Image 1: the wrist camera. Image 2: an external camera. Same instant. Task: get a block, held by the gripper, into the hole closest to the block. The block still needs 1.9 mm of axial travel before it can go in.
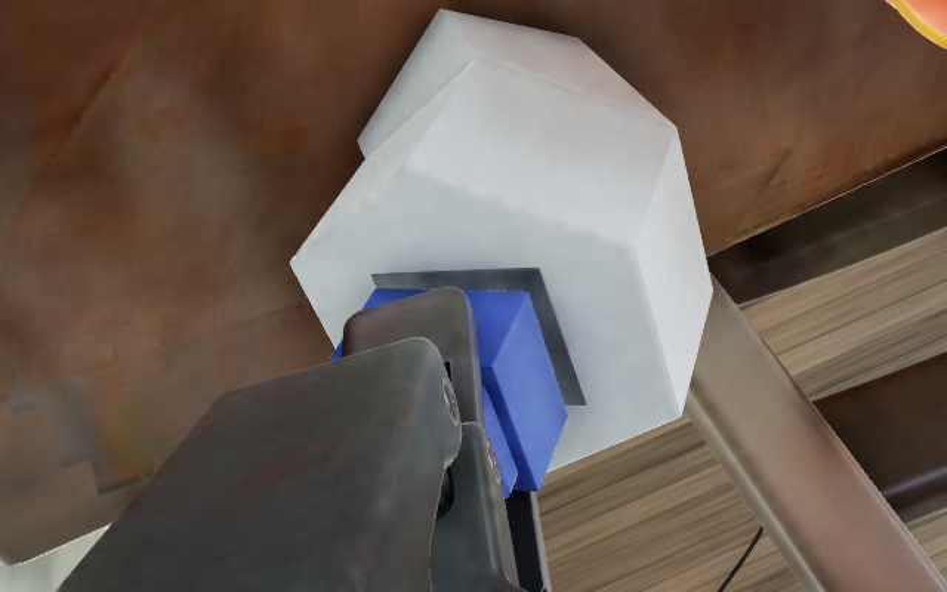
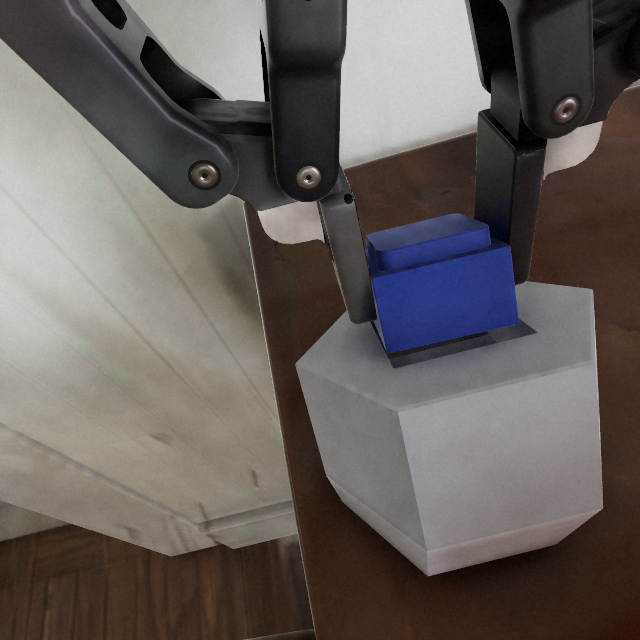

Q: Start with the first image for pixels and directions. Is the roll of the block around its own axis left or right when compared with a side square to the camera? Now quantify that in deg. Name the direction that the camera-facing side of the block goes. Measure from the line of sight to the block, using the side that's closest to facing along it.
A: 35.6° left
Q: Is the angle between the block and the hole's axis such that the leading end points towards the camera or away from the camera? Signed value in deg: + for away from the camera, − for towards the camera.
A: -0.9
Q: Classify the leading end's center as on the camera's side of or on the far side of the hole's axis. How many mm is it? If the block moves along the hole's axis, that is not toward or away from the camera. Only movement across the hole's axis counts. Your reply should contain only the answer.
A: 1.7 mm to the far side
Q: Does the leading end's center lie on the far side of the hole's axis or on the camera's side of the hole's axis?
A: Far side
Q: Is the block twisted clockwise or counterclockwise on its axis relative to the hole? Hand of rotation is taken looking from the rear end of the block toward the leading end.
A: Clockwise
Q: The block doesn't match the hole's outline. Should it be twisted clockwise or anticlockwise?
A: anticlockwise
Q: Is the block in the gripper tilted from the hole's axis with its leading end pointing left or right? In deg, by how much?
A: 1.4° right
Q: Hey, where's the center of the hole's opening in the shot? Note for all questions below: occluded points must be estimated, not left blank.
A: (479, 340)
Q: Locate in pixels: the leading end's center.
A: (473, 352)
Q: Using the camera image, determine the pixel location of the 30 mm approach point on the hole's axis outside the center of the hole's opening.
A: (421, 461)
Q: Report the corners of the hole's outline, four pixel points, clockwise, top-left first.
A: (369, 273), (538, 267), (587, 405), (430, 400)
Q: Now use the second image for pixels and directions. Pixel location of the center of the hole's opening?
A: (443, 325)
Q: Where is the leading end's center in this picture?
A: (436, 318)
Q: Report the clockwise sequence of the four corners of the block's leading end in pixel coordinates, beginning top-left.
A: (370, 313), (475, 288), (519, 323), (387, 354)
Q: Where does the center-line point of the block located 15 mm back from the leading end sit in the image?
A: (426, 263)
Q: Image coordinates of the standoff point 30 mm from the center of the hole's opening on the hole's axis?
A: (424, 212)
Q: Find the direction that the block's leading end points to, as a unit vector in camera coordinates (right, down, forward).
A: [0.23, 0.92, 0.31]
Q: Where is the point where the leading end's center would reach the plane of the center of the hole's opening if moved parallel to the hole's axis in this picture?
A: (437, 324)
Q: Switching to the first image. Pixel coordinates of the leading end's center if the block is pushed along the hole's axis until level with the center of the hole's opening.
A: (476, 345)
